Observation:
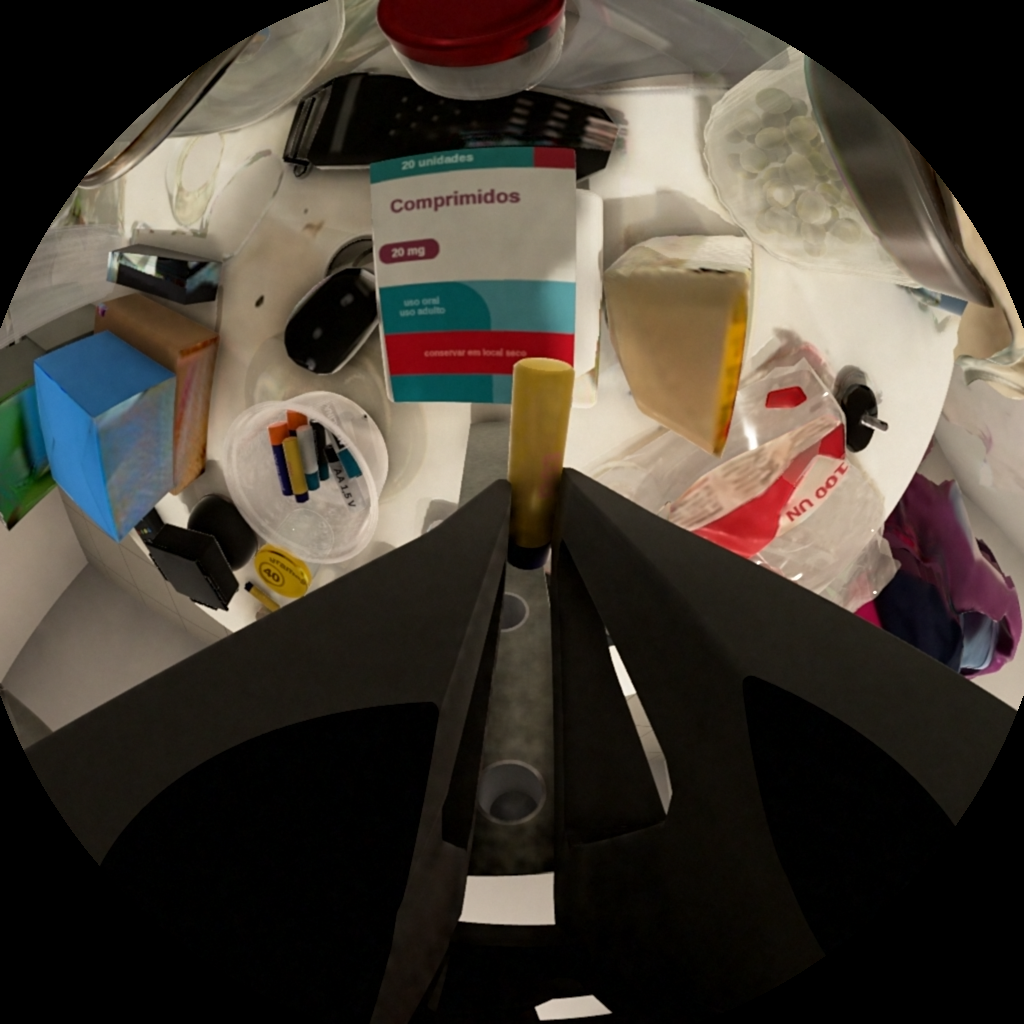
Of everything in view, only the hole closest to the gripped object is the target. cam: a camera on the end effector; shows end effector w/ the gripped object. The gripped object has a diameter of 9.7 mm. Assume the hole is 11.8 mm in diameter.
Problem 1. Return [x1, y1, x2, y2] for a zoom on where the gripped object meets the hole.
[290, 350, 640, 700]
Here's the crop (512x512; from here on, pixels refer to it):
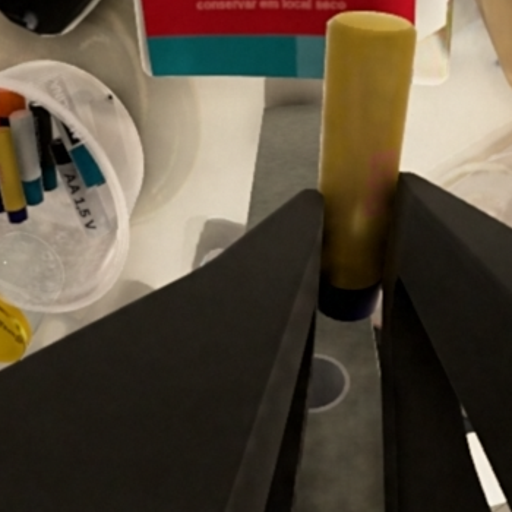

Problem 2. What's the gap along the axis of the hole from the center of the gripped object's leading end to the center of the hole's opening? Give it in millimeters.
18 mm

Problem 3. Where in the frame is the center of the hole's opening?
(310, 382)

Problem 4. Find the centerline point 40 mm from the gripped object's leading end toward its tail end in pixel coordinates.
(371, 37)

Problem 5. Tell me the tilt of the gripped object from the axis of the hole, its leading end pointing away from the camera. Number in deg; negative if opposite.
2.5

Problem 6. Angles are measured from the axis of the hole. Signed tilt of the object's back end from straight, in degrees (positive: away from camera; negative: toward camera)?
-2.5°

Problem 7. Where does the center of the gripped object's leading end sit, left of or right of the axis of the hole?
Right

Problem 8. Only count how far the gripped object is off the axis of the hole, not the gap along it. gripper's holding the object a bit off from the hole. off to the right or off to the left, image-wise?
to the right

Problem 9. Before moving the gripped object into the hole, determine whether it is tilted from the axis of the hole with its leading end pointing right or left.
Left

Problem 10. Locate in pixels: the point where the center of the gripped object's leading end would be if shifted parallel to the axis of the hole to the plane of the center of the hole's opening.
(346, 386)

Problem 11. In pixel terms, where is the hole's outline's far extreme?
(310, 357)

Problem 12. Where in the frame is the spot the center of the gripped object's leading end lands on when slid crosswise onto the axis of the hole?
(303, 303)

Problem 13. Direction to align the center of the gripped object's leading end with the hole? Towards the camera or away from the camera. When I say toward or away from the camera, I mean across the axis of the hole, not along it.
Away

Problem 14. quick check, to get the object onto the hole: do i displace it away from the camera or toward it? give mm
away from the camera, 1 mm

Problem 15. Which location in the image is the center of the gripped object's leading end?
(344, 307)

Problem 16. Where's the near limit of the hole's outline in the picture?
(311, 409)

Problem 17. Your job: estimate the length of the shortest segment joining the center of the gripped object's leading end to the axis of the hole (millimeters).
6 mm
